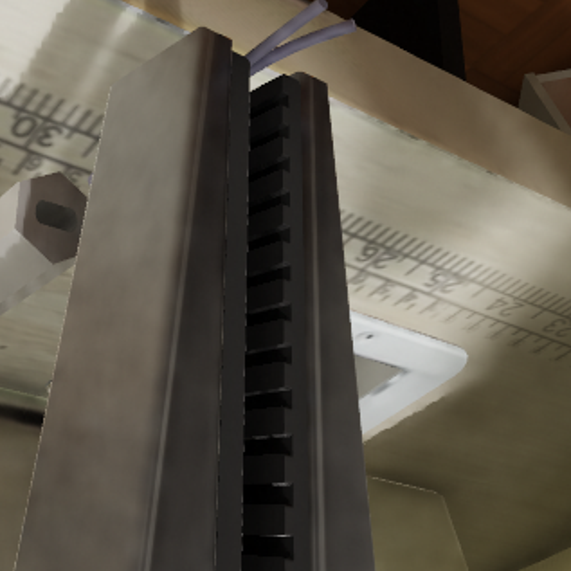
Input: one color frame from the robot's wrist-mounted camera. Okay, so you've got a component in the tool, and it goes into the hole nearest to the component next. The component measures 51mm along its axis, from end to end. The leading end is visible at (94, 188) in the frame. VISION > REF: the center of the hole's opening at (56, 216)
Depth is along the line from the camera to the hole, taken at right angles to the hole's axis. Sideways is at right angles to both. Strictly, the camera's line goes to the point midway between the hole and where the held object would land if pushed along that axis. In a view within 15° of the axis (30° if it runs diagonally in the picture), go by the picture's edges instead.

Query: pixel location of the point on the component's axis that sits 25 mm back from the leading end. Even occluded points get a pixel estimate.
(193, 111)
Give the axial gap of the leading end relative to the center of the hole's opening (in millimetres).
8.6
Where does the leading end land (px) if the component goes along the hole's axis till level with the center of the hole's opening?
(66, 210)
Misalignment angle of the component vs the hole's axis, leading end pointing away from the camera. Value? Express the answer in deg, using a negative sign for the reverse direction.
-1
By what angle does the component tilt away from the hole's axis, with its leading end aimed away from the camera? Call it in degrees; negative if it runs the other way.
-1
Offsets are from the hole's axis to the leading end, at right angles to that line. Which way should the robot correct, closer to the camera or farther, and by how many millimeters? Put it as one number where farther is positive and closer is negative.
-2.3 mm
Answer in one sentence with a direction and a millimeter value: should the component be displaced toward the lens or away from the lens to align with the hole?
It should be displaced 2.3 mm toward the lens.
